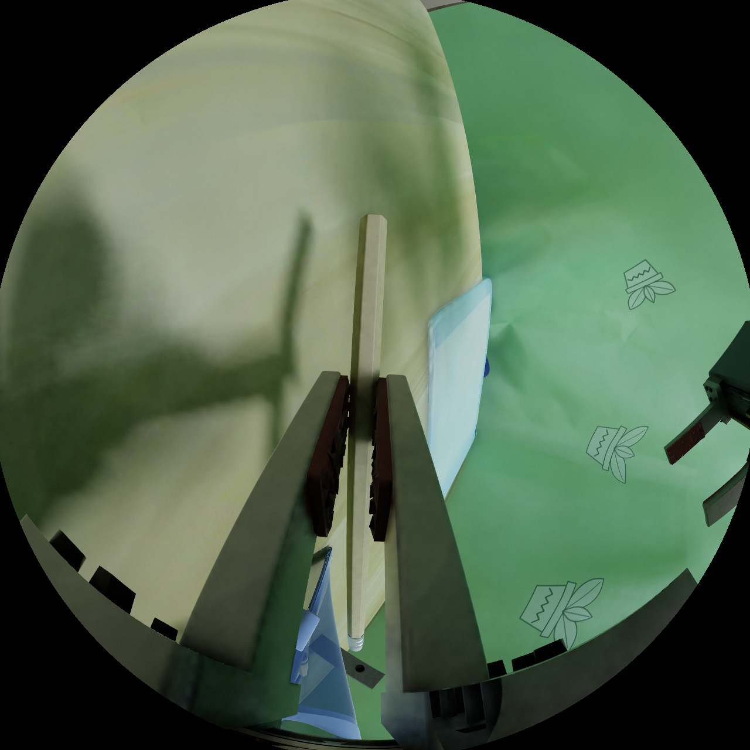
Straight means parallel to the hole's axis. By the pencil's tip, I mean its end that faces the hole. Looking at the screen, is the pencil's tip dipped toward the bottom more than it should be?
Yes

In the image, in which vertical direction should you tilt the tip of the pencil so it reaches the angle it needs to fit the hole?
Up
